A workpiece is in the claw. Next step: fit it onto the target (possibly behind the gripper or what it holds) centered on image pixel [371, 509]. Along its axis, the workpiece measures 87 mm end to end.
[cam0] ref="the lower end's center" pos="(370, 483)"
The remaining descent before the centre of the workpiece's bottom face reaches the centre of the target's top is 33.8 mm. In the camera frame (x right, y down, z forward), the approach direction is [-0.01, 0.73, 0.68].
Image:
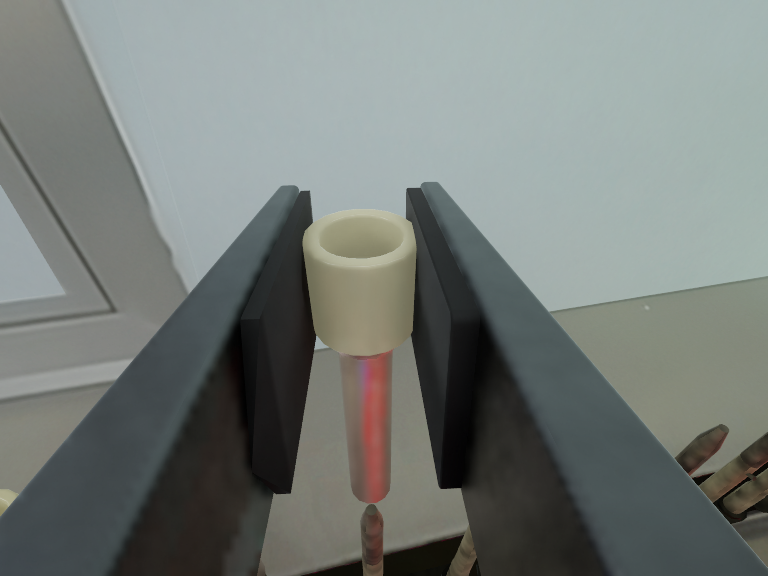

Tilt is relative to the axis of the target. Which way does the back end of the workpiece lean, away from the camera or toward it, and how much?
Away from the camera, 6.0 degrees.

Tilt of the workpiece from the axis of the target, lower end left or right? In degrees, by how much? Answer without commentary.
0.4° right

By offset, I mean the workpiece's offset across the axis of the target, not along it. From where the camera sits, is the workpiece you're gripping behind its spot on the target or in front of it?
In front

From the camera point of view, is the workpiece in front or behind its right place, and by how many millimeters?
In front, 5 mm

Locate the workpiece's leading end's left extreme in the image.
(350, 484)

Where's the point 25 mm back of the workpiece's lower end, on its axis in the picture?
(368, 434)

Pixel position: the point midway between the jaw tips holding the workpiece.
(362, 249)

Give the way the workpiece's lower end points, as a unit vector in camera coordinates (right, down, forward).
[0.00, 0.80, 0.60]

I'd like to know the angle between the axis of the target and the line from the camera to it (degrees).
19.7

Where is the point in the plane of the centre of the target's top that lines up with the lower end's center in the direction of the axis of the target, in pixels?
(371, 523)

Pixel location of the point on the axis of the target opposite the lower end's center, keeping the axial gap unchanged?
(370, 468)

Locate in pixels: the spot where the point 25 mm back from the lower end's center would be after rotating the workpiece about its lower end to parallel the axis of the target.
(369, 443)
